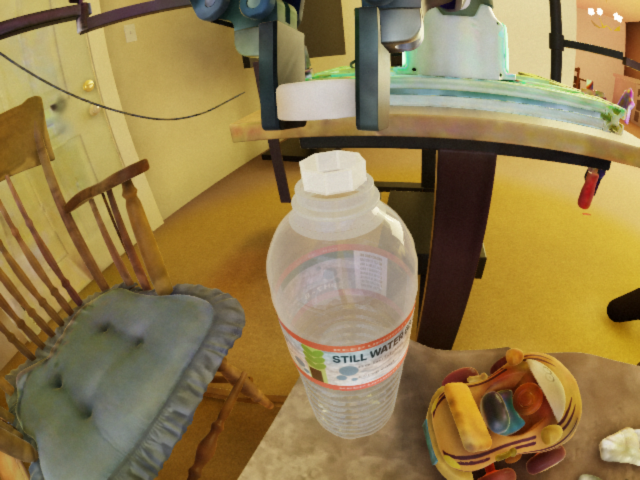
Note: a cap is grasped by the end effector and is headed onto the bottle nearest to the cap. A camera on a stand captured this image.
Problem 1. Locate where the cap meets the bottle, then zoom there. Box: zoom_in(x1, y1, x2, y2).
zoom_in(280, 50, 450, 220)
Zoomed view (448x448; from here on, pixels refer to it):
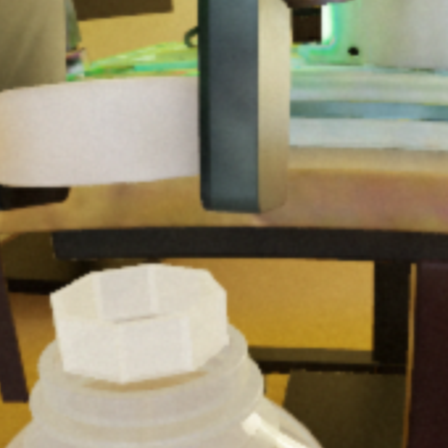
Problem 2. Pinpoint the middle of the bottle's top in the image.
(135, 292)
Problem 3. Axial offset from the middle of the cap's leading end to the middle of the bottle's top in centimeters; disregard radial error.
1.62 cm
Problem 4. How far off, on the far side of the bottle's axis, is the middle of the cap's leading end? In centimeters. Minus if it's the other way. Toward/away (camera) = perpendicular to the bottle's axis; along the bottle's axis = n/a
+0.11
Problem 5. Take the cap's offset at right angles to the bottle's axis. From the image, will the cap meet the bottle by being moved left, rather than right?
No
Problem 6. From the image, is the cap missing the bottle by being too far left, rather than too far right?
Yes
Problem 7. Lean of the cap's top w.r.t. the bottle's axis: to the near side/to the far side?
far side
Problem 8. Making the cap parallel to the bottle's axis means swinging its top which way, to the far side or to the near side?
near side
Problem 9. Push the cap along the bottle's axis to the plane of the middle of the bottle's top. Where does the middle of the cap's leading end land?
(124, 290)
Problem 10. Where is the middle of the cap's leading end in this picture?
(110, 169)
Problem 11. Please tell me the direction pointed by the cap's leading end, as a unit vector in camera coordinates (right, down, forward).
[0.07, 0.86, 0.51]
